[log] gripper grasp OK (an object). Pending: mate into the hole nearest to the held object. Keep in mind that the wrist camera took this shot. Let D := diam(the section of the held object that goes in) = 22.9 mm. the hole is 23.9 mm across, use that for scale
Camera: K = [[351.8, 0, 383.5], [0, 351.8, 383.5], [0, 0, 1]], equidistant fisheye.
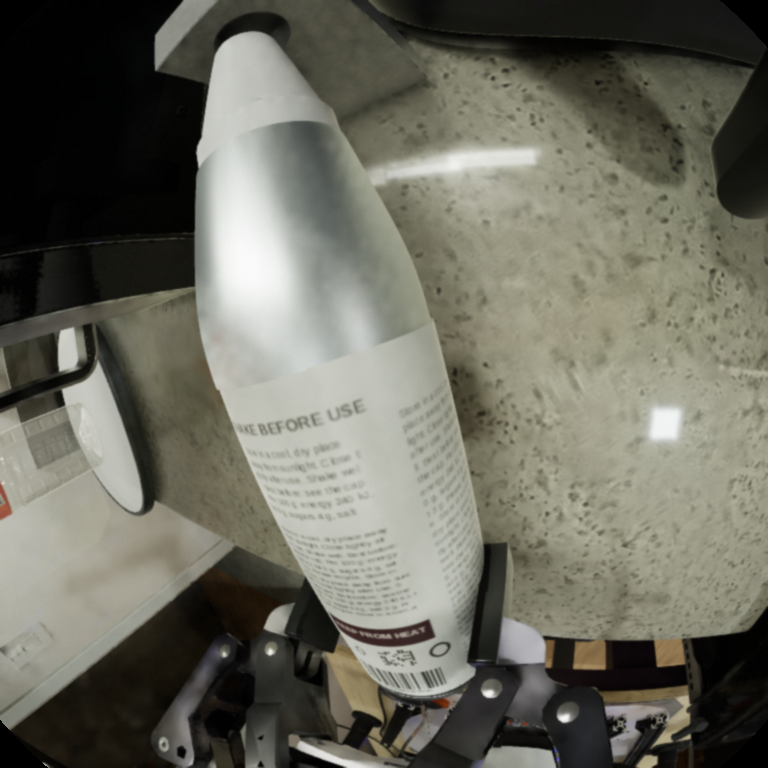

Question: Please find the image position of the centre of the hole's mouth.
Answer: (252, 39)
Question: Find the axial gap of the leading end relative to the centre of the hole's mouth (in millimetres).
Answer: 6.6 mm
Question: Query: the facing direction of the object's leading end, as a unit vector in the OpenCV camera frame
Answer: [-0.27, -0.93, -0.23]
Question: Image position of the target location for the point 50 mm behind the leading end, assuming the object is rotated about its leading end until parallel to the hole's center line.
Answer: (275, 177)
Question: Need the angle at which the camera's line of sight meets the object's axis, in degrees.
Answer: 45°
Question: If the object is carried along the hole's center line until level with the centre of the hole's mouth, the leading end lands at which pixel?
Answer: (242, 35)
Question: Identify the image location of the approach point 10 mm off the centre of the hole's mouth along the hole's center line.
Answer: (256, 58)
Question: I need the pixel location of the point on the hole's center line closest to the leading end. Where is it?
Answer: (255, 51)
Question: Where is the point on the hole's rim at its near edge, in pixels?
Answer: (247, 13)
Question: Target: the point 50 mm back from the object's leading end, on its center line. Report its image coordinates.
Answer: (276, 182)
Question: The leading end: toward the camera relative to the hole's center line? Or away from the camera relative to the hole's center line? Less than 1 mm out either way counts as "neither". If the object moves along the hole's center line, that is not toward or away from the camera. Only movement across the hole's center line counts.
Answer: toward
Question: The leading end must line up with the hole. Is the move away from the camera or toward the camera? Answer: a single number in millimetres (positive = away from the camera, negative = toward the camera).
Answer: 2.9
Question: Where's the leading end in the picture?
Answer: (244, 48)
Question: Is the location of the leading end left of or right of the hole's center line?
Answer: left
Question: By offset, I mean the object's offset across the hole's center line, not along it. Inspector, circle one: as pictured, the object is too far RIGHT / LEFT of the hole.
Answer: Left
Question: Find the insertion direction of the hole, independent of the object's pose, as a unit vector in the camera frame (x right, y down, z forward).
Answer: [-0.28, -0.94, -0.18]
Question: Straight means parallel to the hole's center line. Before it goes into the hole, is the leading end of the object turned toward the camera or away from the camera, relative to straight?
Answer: toward
